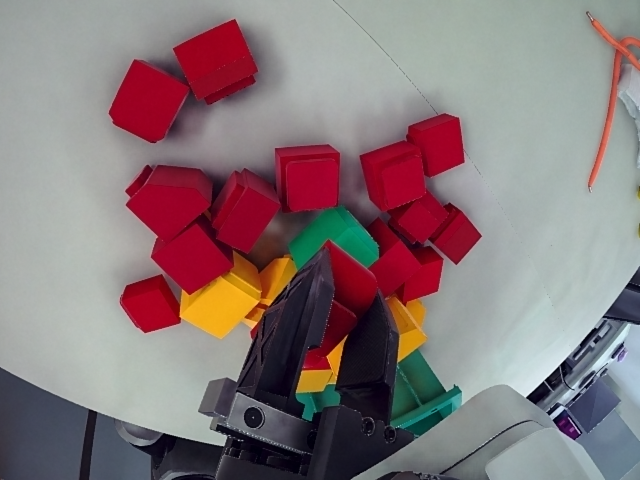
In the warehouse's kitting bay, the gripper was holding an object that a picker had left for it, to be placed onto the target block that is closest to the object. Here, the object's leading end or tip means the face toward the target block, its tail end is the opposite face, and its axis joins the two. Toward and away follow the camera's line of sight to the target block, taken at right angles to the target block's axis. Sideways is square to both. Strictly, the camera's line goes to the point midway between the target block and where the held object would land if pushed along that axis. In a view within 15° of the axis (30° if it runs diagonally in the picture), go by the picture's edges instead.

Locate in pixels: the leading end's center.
(311, 303)
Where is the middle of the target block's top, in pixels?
(340, 264)
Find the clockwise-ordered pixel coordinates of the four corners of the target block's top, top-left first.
(298, 272), (350, 225), (380, 256), (332, 298)
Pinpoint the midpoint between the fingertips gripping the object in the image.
(352, 268)
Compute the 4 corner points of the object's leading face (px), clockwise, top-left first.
(328, 238), (372, 273), (296, 357), (249, 331)
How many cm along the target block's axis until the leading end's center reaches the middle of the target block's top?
2.23 cm
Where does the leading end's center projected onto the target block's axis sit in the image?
(354, 288)
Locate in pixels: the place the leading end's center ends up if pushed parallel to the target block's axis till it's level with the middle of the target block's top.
(301, 277)
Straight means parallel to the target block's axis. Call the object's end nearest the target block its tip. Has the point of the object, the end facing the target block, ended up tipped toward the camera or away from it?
Away from it
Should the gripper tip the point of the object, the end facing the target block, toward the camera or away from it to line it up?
Toward the camera
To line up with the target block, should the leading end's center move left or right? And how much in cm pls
Right, 2.37 cm
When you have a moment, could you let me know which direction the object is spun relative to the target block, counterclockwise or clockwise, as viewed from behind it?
Counterclockwise
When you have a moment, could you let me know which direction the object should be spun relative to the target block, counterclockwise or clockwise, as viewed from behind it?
Clockwise
